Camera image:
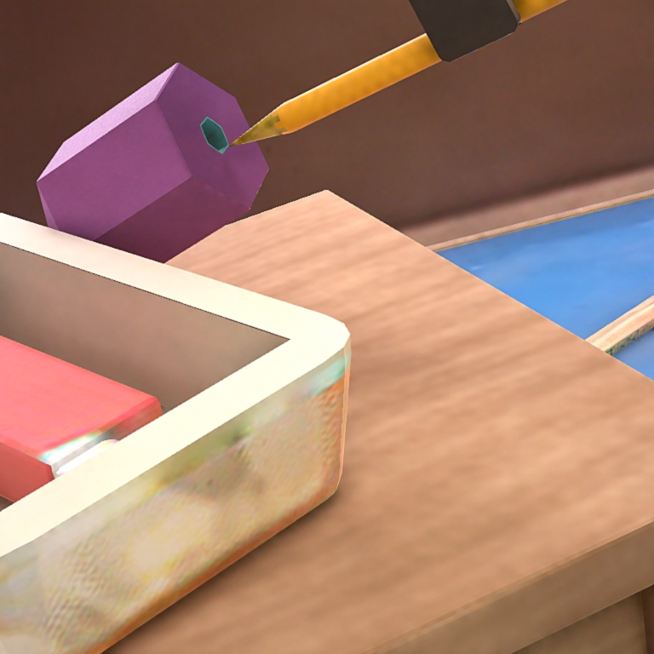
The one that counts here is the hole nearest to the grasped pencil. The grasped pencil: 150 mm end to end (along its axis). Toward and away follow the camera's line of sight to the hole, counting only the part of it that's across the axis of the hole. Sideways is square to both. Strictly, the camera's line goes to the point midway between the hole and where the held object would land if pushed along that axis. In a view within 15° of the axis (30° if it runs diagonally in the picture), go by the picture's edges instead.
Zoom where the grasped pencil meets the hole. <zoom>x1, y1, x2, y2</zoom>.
<zoom>170, 60, 360, 250</zoom>
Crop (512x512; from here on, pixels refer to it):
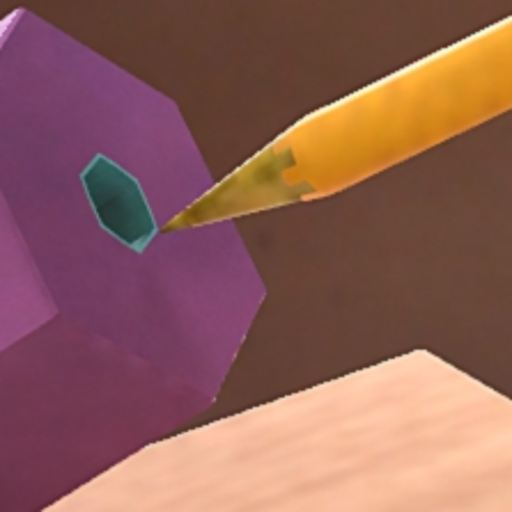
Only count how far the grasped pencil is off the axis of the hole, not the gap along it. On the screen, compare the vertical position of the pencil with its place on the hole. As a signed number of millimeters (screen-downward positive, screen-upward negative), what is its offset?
+5 mm
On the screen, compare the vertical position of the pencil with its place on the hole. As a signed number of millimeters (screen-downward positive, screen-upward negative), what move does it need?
-5 mm
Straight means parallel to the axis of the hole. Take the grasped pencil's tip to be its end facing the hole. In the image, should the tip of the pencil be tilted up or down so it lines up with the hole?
down
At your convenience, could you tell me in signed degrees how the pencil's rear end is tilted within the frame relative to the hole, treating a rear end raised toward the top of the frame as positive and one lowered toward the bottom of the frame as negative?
-7°
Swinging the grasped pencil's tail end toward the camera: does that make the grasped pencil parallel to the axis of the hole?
yes
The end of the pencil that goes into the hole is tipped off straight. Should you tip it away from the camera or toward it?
away
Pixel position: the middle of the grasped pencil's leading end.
[160, 231]
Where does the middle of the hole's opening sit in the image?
[119, 202]
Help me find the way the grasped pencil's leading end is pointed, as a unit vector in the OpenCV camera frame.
[-0.85, 0.36, 0.39]
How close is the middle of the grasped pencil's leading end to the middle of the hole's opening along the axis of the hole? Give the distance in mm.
3 mm
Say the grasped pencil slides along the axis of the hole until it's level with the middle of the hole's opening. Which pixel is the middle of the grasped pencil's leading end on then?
[141, 244]
